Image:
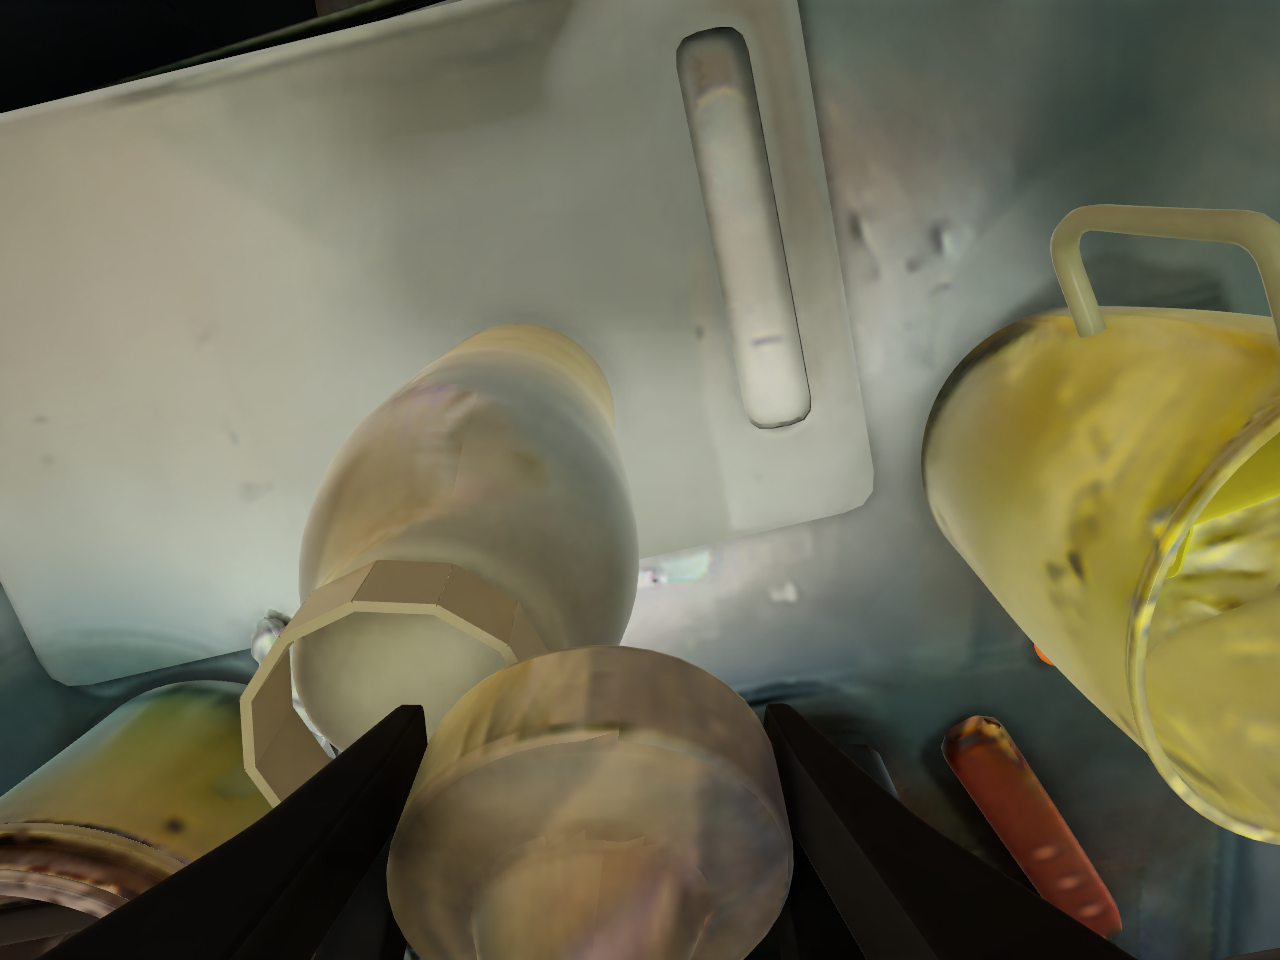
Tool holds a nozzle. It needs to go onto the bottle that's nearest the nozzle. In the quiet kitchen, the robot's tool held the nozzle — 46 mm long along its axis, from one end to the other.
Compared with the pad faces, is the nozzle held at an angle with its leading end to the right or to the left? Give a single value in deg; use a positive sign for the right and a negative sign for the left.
-1
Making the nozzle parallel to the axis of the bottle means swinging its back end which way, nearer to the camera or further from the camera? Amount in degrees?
nearer, 5°
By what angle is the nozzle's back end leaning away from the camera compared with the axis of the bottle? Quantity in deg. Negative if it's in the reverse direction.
5
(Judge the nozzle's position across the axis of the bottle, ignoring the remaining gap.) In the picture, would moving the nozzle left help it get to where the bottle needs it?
Yes
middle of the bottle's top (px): [395, 739]
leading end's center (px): [599, 783]
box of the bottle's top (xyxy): [239, 600, 547, 864]
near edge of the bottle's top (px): [413, 601]
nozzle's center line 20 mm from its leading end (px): [599, 918]
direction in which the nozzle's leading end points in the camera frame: [-0.05, -0.36, 0.93]
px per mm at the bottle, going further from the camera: 6.8
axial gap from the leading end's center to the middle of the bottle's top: 5 mm
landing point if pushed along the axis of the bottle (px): [598, 761]
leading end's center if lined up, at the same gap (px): [386, 761]
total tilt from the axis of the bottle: 5°
